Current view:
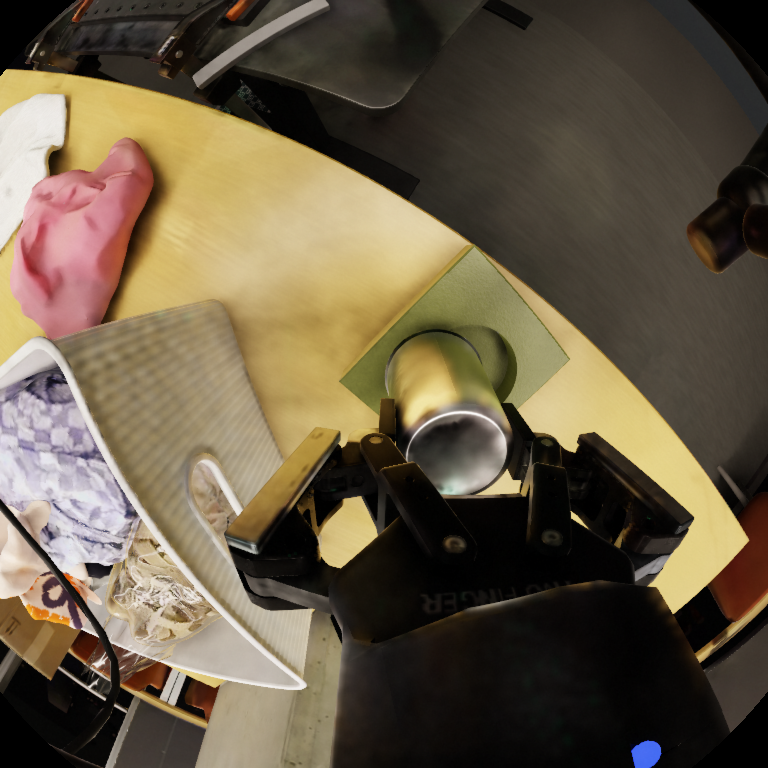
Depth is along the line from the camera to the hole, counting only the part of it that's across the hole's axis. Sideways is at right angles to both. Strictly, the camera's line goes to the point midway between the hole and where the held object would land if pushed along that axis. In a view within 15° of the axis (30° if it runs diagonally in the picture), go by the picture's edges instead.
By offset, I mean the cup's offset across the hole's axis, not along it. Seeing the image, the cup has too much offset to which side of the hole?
The left
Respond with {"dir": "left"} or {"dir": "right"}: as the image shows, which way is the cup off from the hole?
{"dir": "left"}
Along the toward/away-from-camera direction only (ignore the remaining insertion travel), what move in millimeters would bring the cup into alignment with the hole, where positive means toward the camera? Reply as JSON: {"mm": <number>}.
{"mm": -14.4}
